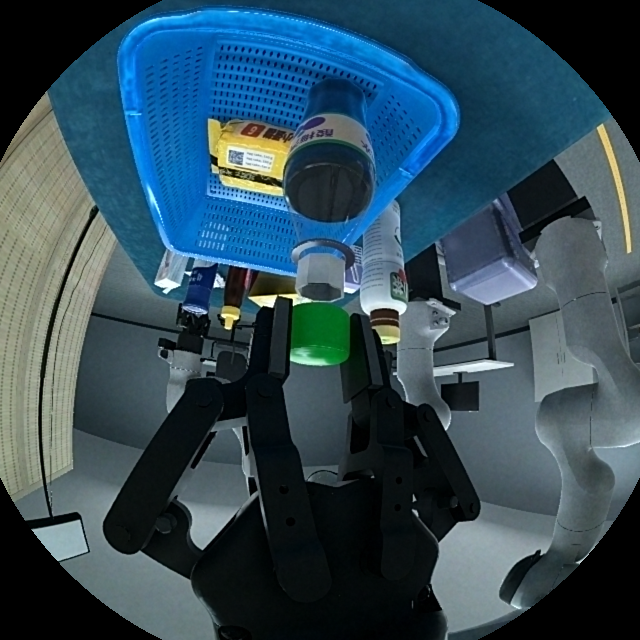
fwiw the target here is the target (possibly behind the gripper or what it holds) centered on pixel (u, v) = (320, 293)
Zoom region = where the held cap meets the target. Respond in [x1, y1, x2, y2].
[260, 240, 410, 390]
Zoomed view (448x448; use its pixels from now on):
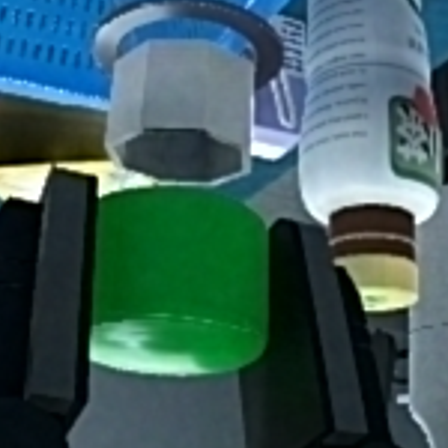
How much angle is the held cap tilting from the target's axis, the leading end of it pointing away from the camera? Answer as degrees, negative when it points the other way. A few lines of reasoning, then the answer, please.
If it were straight, the held cap would be seen about 73° from end-on
It's seen about 64° from end-on
Its rear end leans 73 - 64 = 9° towards the camera, so its leading end points away from the camera
So: 9
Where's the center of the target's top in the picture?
(179, 159)
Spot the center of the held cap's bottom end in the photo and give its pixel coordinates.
(170, 234)
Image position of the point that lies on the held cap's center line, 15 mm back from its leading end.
(164, 324)
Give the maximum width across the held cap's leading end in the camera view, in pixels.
195 px
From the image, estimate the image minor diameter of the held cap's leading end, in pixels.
86 px
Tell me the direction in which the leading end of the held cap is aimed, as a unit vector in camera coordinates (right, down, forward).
[0.05, -0.90, 0.43]
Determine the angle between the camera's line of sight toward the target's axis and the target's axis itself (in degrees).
67°
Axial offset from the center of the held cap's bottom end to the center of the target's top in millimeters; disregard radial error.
13.6 mm
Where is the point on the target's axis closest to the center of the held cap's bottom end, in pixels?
(173, 237)
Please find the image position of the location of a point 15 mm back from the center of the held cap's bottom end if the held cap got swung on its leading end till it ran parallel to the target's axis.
(163, 328)
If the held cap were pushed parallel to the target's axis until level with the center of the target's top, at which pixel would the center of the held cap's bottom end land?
(176, 155)
